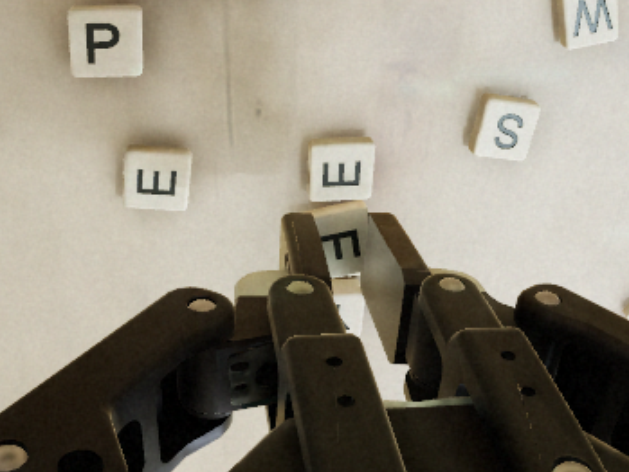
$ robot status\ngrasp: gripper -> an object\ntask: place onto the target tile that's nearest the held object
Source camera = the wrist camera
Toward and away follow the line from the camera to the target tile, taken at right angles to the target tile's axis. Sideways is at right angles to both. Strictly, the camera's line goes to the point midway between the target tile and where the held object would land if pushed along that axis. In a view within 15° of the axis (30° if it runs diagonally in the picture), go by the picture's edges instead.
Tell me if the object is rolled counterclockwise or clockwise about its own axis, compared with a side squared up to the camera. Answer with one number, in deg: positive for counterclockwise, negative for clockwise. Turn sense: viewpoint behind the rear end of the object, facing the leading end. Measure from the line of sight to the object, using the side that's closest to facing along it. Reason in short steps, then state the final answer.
Across its leading end, its midline runs from (296, 246) to (369, 230)
Square to the camera, that would run from (297, 249) to (368, 227)
So it's rolled about 6° clockwise
Answer: -6
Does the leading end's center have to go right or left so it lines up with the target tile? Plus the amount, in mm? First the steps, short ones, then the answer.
Leading end at (333, 238), target tile at (342, 173)
Gap along the axis ≈ 29.3 mm
Pushed straight on, it lands at (314, 182)
Its miss has a component of 29.1 px left
Scale that way ≈ 3.45 px/mm
Offset = 29.1 / 3.45 = 8.4 mm
Answer: 8.4 mm right
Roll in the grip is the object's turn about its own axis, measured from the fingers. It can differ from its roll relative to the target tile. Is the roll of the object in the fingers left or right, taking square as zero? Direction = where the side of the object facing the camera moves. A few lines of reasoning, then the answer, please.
Across its leading end, its midline runs from (296, 246) to (369, 230)
Square in the fingers, that would run from (295, 238) to (369, 238)
So it's rolled about 14° left
Answer: Left
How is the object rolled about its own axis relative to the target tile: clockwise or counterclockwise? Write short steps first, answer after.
Across its leading end, its midline runs from (296, 246) to (369, 230)
Matched to the target tile, that would run from (295, 239) to (369, 237)
So it's rolled about 11° counterclockwise
Answer: Counterclockwise
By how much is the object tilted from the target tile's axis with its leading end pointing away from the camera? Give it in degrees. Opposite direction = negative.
4
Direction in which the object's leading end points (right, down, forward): [0.03, -0.51, 0.86]
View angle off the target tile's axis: 31°
